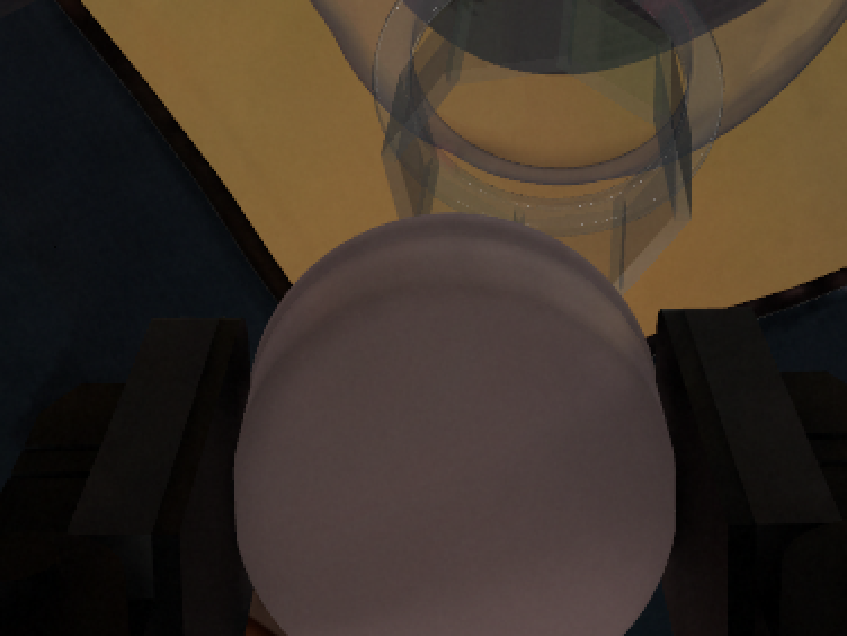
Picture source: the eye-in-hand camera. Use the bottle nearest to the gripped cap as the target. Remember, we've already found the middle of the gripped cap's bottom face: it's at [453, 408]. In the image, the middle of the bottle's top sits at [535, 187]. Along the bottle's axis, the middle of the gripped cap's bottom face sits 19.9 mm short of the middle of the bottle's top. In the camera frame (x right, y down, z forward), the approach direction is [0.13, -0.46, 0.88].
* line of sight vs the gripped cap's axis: 24 degrees
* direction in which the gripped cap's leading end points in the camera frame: [0.02, -0.18, 0.98]
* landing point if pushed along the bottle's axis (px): [478, 255]
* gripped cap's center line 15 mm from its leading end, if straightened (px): [430, 547]

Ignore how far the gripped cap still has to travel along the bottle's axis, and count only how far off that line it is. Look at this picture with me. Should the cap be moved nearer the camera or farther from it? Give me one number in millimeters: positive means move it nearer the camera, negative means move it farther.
+7.9 mm

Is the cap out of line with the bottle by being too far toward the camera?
No

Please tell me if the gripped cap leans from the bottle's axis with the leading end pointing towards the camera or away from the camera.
away

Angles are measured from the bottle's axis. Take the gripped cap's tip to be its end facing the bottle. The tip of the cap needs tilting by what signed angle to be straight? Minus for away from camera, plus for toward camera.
+18°
